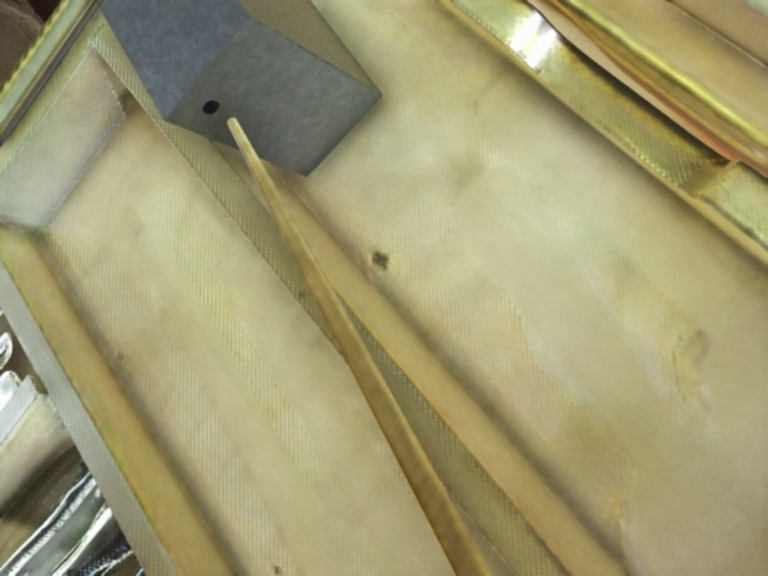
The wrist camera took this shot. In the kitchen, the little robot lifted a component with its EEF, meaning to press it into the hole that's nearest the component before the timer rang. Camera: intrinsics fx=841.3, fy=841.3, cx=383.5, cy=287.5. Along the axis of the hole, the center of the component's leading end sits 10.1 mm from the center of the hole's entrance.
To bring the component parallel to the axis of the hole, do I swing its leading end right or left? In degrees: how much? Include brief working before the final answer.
Leading end at [231, 121]
50 mm back along its center line: [299, 248]
If it were straight, that would be at [308, 243]
The difference has a component of 10.1 px left
At about 3.73 px/mm, that's 10.1 / 3.73 = 2.7 mm
Its back end leans asin(2.7 / 50) = 3° that way, so its leading end points right
Final answer: 3 degrees left

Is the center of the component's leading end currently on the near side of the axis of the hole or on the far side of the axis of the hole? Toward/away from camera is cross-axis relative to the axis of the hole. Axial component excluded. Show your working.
Leading end at [231, 121], hole at [210, 107]
Gap along the axis ≈ 10.1 mm
Pushed straight in, it lands at [218, 99]
Its miss has a component of 3.3 px to the near side
Scale that way ≈ 2.37 px/mm
Offset = 3.3 / 2.37 = 1.4 mm
Final answer: near side

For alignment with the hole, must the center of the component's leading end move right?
no

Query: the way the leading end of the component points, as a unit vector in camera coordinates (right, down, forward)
[-0.45, -0.77, 0.45]
